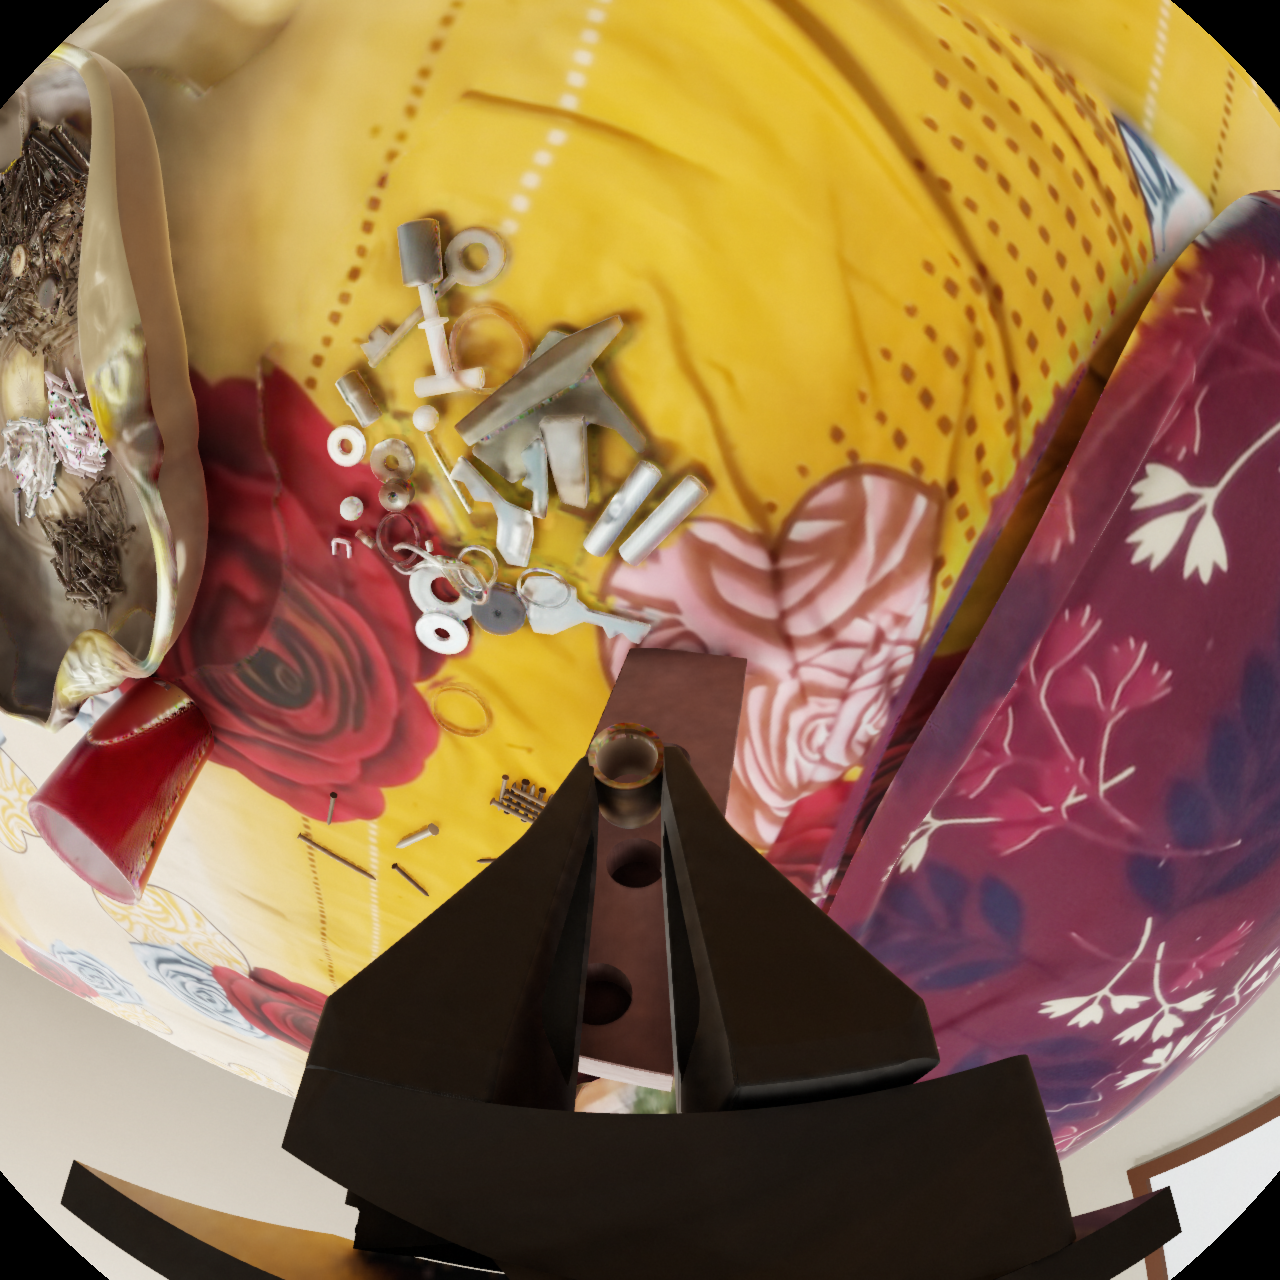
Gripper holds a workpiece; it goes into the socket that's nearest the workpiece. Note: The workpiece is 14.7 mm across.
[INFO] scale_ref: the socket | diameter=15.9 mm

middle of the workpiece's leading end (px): x=630, y=798
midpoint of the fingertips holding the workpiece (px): x=629, y=773
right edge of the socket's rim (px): x=666, y=860
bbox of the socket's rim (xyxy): [606, 838, 666, 887]
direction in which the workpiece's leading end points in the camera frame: [0.02, 0.64, 0.76]
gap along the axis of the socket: 30.2 mm
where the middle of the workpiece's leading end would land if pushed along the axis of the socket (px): x=634, y=870
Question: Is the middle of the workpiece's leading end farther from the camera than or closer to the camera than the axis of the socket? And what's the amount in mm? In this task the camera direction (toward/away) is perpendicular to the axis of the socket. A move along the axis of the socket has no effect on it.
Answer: 2.6 mm closer
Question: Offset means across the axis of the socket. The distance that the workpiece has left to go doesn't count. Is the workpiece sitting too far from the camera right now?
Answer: No
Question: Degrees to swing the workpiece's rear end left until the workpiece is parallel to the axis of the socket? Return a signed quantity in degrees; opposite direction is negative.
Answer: -1
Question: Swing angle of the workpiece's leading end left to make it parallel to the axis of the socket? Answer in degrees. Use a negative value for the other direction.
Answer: +1
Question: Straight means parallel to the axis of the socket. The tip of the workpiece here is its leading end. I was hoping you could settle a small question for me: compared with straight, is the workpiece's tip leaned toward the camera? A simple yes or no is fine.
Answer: No
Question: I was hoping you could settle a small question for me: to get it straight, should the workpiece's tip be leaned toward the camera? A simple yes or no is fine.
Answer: Yes
